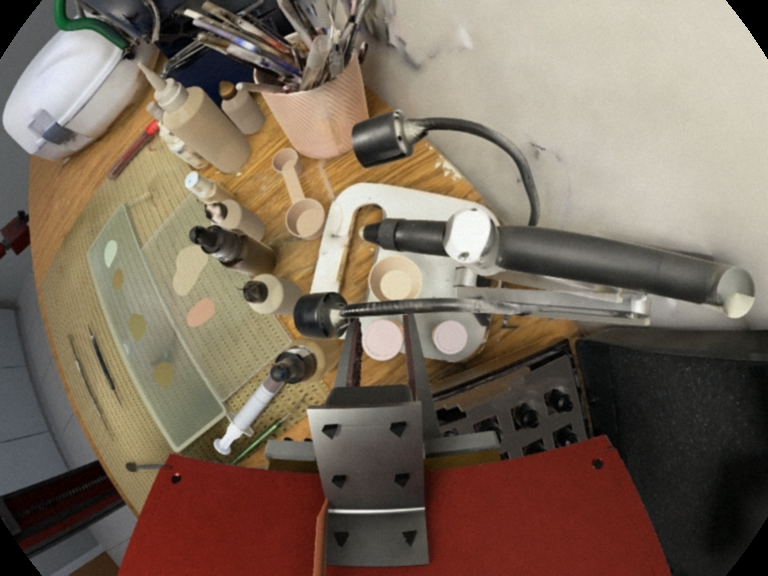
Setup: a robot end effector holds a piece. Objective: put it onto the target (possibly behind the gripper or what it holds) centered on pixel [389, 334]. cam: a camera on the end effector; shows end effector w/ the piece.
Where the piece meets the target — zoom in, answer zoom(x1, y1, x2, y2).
zoom(340, 290, 440, 390)
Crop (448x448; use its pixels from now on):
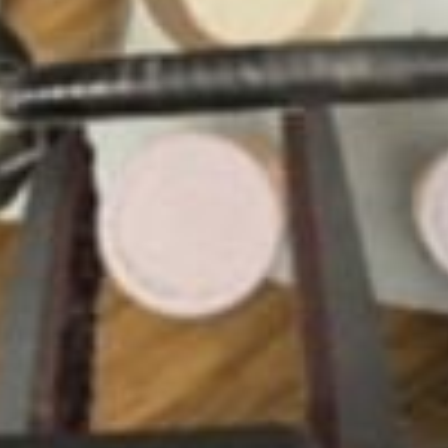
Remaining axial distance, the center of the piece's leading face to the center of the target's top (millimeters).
Can't tell exactly when looking along the axis: about 25 to 47 mm. A look from the side would help.
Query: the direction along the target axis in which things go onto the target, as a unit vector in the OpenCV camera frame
[0.06, 0.10, 0.99]
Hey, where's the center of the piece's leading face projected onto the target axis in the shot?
(209, 213)
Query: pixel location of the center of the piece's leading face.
(191, 225)
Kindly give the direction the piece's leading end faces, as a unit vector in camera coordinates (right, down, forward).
[0.06, 0.24, 0.97]
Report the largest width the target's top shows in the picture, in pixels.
141
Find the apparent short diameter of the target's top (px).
137
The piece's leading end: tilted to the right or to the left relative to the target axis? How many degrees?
Hard to tell from this view: probably between 4° left and 24° right. A closer look or another angle would help.
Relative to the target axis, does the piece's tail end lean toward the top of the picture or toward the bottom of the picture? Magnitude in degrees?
Unclear from this view: probably between 18° up and 11° down. I'd look again from closer, or from another side.
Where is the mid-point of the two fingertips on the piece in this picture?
(191, 172)
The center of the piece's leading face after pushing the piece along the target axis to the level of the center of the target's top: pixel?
(205, 210)
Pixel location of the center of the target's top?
(220, 199)
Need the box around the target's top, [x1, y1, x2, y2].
[151, 130, 290, 269]
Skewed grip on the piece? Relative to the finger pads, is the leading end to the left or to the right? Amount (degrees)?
0°
